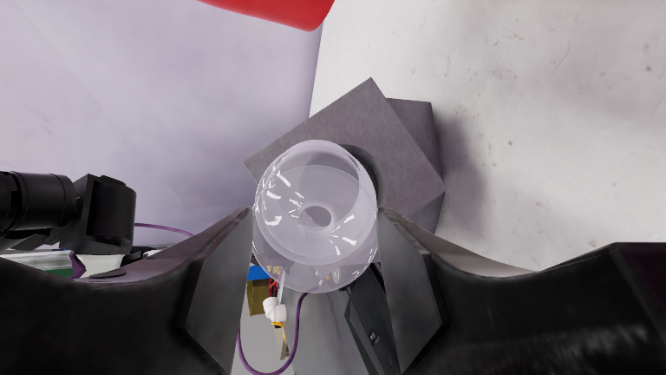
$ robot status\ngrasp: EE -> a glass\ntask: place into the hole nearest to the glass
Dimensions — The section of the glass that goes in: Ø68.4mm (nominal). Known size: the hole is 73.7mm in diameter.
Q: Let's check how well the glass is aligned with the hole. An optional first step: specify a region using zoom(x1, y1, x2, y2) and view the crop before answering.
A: zoom(180, 60, 460, 340)
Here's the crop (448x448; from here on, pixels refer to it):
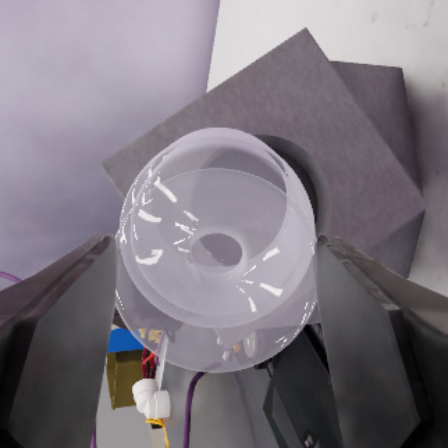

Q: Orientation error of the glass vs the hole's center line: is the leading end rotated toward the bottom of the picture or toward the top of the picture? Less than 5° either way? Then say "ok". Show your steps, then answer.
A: Leading end at (219, 201)
50 mm back along its center line: (218, 224)
If it were straight, that would be at (222, 194)
The difference has a component of 29.8 px toward the bottom of the picture
At about 2.65 px/mm, that's 29.8 / 2.65 = 11.2 mm
Its tail end leans asin(11.2 / 50) = 13° that way, so its leading end points toward the top of the picture
Answer: Up

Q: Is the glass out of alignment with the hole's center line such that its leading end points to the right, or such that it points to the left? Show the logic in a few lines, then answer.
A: Leading end at (219, 201)
50 mm back along its center line: (218, 224)
If it were straight, that would be at (222, 194)
The difference has a component of 4.3 px to the left
At about 2.66 px/mm, that's 4.3 / 2.66 = 1.6 mm
Its tail end leans asin(1.6 / 50) = 2° that way, so its leading end points to the right
Answer: Right

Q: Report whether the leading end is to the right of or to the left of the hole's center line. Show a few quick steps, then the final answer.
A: Leading end at (219, 201), hole at (261, 205)
Gap along the axis ≈ 27.0 mm
Pushed straight in, it lands at (217, 203)
Its miss has a component of 43.7 px to the left
Scale that way ≈ 1.93 px/mm
Offset = 43.7 / 1.93 = 22.6 mm
Answer: Left

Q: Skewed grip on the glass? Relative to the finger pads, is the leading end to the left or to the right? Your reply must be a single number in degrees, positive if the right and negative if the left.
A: 0
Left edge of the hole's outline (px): (189, 204)
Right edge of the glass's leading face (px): (292, 201)
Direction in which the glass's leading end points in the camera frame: [-0.04, -0.18, 0.98]
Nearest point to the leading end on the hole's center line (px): (267, 202)
